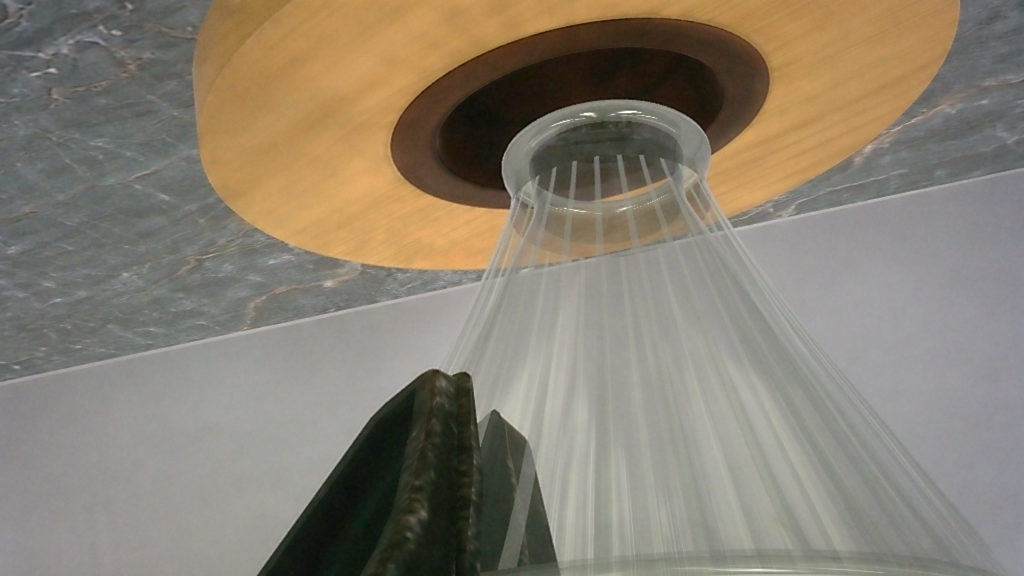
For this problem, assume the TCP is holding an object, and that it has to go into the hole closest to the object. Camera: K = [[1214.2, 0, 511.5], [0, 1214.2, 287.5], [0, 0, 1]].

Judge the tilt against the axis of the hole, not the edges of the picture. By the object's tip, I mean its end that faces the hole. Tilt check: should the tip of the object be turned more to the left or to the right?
left
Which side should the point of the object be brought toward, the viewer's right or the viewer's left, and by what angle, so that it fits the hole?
The viewer's left, 5.9°
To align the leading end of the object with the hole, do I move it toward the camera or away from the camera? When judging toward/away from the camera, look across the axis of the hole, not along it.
toward
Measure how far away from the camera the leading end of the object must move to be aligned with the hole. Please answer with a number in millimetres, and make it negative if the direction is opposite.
-2
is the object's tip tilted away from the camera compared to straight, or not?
yes
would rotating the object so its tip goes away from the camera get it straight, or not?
no
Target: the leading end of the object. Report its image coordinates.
(605, 157)
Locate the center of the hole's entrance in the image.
(580, 127)
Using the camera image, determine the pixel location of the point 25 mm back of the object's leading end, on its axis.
(617, 295)
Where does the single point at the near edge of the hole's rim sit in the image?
(564, 56)
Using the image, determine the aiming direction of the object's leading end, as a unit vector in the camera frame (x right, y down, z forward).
[-0.04, -0.89, 0.46]
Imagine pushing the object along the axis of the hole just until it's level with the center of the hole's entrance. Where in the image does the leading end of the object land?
(599, 130)
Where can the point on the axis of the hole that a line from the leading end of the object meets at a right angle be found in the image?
(586, 155)
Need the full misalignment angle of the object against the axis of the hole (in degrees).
10.0°
